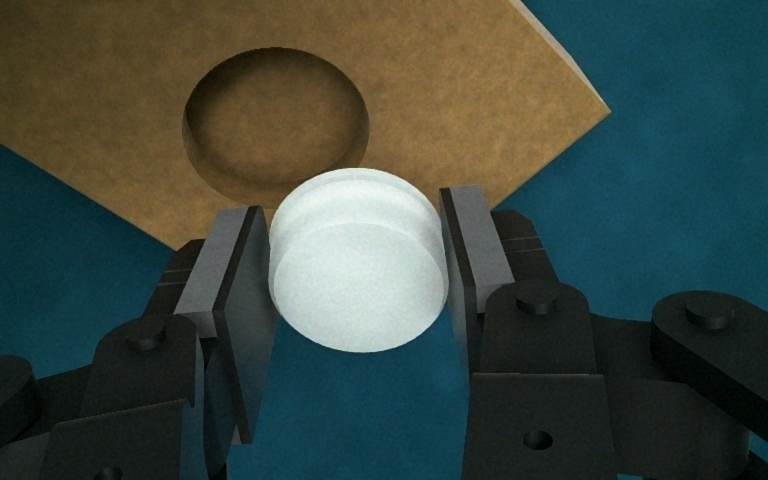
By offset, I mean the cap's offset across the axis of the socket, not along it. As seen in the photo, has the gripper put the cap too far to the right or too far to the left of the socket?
It has put it too far to the right.
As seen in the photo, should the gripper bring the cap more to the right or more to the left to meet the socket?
It should bring it more to the left.
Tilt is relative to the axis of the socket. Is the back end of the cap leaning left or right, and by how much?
Left, 6°
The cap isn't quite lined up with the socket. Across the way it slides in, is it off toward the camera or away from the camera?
away
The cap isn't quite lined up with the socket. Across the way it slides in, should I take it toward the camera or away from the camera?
toward
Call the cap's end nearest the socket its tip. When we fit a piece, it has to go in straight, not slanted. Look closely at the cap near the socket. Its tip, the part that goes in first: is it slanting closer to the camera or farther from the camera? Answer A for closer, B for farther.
B
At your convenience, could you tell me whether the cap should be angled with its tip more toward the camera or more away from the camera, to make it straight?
Toward
